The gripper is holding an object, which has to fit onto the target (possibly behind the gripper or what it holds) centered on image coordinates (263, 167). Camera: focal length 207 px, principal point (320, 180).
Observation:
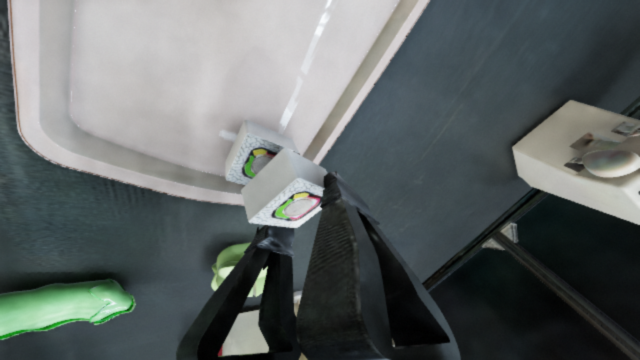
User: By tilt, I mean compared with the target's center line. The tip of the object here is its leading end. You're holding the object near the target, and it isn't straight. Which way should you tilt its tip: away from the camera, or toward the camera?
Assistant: away
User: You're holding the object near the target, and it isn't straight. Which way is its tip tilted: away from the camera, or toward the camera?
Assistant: toward
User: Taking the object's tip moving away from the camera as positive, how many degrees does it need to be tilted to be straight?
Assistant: 14°
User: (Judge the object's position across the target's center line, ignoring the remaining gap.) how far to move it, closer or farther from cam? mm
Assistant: farther, 2 mm
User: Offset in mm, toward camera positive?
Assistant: 2 mm
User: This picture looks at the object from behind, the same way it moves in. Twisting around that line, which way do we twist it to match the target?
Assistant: Counterclockwise.
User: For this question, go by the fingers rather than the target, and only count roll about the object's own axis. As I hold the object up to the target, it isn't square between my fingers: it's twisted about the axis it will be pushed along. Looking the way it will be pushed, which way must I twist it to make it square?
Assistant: Counterclockwise
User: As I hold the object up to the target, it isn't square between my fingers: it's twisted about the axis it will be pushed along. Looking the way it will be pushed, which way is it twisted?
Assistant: Clockwise
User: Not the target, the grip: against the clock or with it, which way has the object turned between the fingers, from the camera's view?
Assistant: with
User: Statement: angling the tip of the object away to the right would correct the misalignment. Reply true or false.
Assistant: true
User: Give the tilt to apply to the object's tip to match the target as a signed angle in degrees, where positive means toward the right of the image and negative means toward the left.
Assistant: +3°
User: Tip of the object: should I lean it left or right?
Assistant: Right.
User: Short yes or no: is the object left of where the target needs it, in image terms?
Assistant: No
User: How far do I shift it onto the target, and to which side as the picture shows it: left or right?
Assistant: 11 mm to the left
